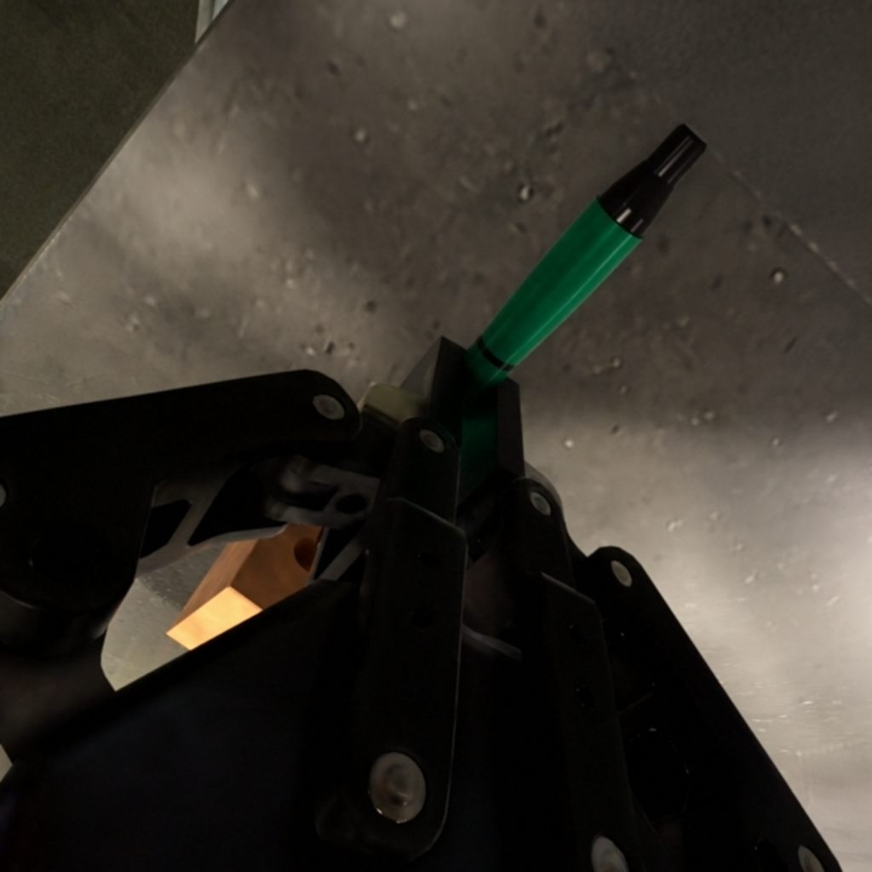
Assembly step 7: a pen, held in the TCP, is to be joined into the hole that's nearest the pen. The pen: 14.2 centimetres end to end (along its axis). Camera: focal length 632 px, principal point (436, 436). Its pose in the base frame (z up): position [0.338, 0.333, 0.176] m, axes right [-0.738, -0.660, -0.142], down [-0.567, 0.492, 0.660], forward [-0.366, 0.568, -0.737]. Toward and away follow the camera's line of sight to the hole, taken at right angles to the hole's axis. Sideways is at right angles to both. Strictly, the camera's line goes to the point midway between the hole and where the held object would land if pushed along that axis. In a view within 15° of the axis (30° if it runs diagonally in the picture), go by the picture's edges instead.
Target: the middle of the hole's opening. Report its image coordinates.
(309, 555)

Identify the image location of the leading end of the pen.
(319, 546)

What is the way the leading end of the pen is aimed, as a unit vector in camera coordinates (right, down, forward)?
[-0.55, 0.59, 0.59]

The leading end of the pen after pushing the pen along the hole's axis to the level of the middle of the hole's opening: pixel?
(314, 549)

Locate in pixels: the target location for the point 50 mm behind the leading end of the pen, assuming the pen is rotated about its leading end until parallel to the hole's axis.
(428, 469)

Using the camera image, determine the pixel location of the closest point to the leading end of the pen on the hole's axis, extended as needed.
(314, 551)

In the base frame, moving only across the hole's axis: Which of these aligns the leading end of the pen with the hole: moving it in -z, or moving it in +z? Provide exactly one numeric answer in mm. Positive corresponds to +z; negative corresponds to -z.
2.7

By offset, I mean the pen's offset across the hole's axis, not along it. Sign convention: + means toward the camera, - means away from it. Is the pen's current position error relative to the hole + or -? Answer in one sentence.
The error is -.

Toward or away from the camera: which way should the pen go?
Toward the camera

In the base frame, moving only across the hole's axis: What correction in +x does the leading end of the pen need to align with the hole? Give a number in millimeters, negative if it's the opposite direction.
1.0

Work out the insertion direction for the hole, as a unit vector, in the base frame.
[0.00, 1.00, 0.00]

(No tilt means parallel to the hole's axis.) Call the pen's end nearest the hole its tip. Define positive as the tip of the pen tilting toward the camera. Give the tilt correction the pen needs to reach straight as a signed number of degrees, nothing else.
2

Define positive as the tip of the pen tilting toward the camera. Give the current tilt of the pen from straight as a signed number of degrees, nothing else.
-2

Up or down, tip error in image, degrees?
Down 8°

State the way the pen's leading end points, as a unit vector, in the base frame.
[-0.14, 0.99, 0.03]

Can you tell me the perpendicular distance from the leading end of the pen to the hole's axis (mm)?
2.9 mm
